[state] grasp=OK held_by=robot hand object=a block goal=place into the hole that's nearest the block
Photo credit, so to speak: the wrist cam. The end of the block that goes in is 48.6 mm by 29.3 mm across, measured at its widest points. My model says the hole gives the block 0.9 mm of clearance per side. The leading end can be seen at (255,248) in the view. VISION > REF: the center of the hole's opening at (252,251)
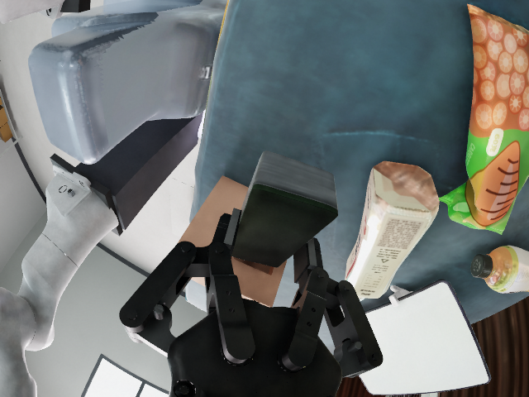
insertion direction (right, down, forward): [-0.32, 0.59, 0.74]
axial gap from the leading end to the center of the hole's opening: 0.76 cm
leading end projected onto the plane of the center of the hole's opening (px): (253,251)
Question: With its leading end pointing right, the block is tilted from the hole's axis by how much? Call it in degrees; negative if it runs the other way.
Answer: 4
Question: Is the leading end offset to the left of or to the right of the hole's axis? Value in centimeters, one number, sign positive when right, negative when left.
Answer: 0.07
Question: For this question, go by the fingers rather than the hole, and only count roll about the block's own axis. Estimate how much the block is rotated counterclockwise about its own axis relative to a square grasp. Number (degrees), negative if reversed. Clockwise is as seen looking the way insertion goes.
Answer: -1
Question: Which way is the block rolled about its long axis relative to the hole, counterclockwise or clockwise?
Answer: counterclockwise
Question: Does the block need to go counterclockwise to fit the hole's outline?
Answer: No
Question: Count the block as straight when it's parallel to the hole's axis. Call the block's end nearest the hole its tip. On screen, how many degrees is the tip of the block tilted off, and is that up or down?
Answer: 7°, up
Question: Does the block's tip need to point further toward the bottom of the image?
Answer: Yes
